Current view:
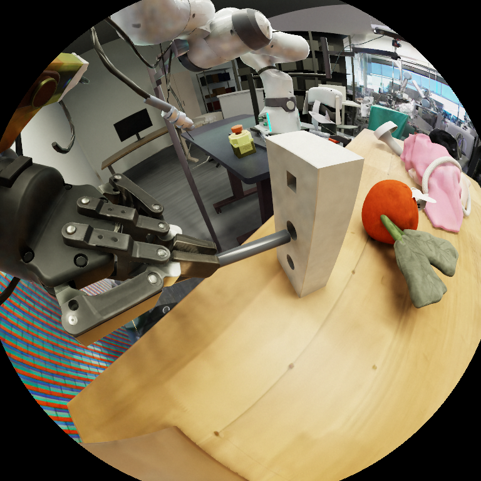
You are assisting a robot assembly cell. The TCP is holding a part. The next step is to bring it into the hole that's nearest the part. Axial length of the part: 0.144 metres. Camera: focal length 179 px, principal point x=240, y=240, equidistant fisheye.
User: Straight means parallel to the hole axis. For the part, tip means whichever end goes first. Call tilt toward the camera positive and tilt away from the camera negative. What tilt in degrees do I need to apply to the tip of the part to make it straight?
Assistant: -5°
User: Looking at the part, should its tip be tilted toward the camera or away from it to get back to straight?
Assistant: away
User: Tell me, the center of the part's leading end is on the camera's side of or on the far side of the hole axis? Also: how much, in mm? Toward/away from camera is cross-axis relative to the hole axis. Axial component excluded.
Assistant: Unclear from this view: probably between 4.0 mm to the camera's side and 6.0 mm to the far side. A closer look or another angle would help.
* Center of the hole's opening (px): x=291, y=230
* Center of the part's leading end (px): x=289, y=234
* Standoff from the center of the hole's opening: 2.5 mm
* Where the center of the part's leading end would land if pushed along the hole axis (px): x=291, y=233
